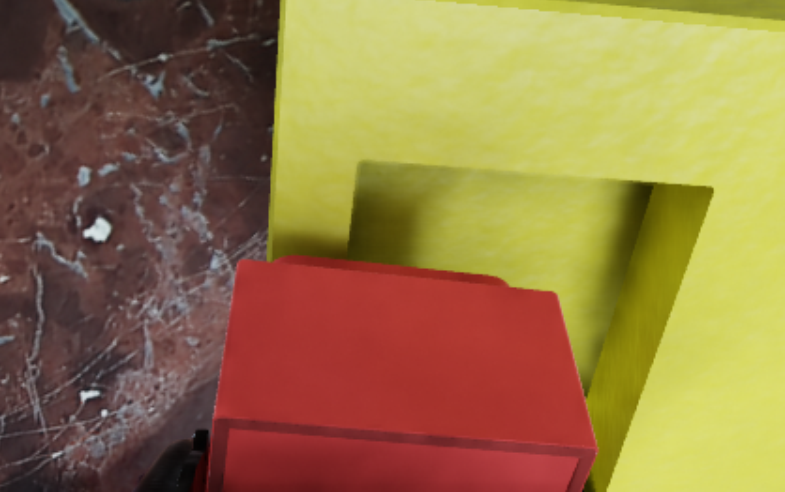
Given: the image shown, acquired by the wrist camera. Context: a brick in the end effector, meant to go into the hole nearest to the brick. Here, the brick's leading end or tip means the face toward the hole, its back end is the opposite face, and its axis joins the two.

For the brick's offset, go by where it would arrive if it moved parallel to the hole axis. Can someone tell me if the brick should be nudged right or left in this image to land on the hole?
It should be nudged right.
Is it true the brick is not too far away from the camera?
No
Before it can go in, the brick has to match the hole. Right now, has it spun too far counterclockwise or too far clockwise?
clockwise
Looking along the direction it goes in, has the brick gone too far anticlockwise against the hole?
No
